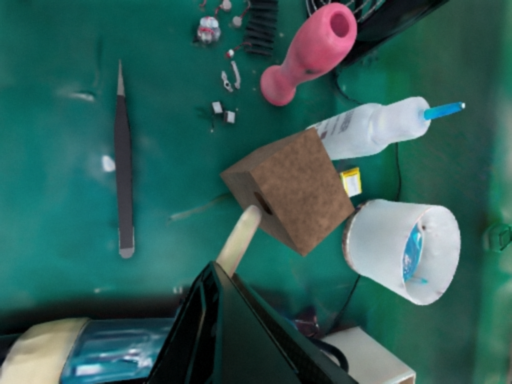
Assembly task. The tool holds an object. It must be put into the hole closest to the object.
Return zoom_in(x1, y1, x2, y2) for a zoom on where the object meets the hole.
zoom_in(160, 170, 270, 280)
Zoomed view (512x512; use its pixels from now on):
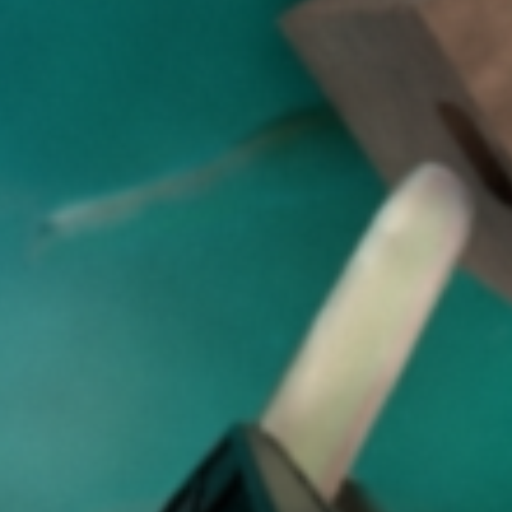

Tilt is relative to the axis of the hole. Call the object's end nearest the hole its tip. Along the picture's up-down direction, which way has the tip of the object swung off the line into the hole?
Upward

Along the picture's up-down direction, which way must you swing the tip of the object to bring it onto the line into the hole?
Downward

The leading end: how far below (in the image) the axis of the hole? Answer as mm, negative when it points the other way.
-0.4

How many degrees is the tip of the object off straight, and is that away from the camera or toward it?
5°, away from the camera

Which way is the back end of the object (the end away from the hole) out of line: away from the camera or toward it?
Toward it

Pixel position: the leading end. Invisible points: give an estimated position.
(449, 175)

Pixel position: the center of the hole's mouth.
(479, 156)

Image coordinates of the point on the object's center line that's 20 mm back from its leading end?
(359, 335)

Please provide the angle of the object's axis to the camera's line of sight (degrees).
74

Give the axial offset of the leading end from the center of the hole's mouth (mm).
4.0

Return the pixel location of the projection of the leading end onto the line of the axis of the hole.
(452, 177)

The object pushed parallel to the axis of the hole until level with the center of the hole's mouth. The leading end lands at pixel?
(477, 153)

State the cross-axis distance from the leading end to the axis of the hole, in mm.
0.5
